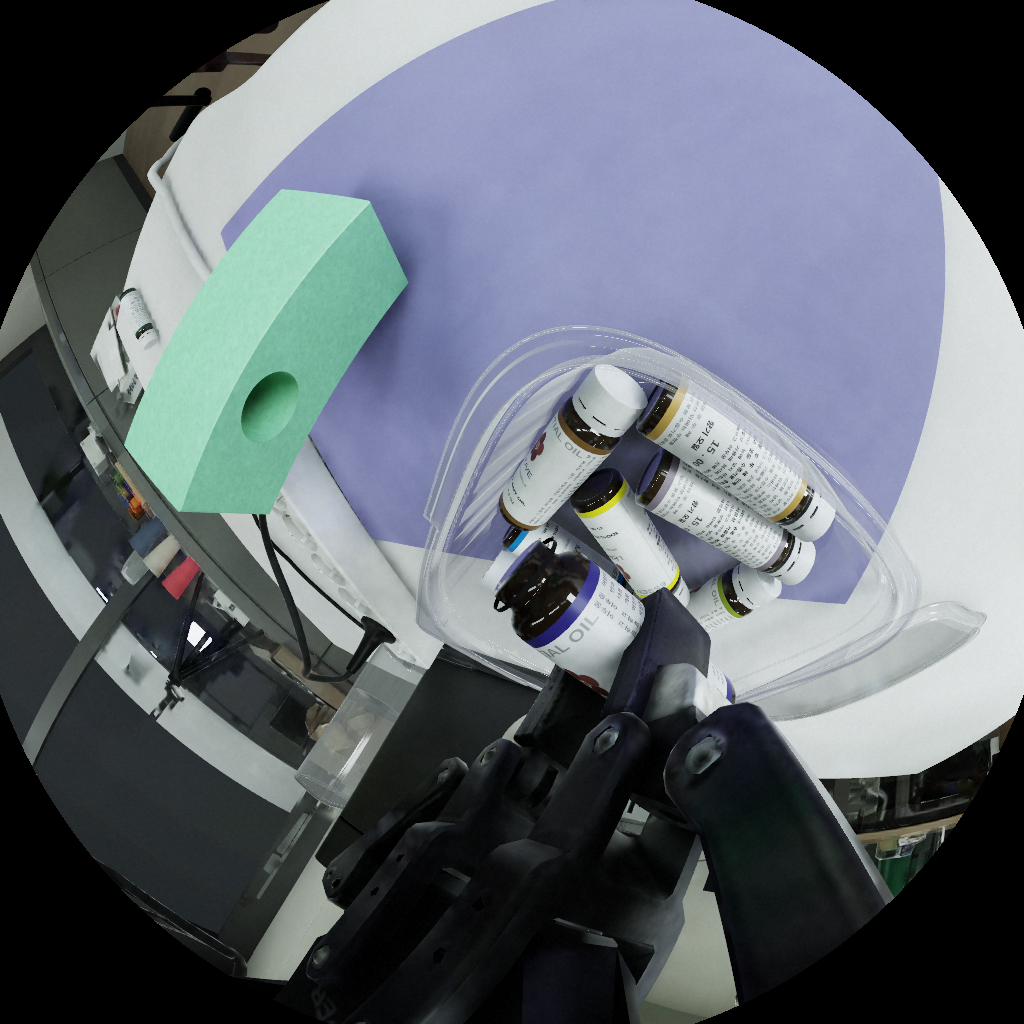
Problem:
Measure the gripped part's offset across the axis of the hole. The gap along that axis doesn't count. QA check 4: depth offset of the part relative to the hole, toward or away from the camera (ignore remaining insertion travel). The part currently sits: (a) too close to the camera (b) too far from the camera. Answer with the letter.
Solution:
a
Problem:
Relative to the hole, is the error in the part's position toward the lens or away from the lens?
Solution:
Toward the lens
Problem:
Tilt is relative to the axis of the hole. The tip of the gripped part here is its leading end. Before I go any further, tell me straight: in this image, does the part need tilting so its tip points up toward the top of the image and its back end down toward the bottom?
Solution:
No
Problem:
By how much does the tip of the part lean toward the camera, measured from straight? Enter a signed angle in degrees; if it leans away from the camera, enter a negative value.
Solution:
7°
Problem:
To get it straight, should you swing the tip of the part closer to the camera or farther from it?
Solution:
farther
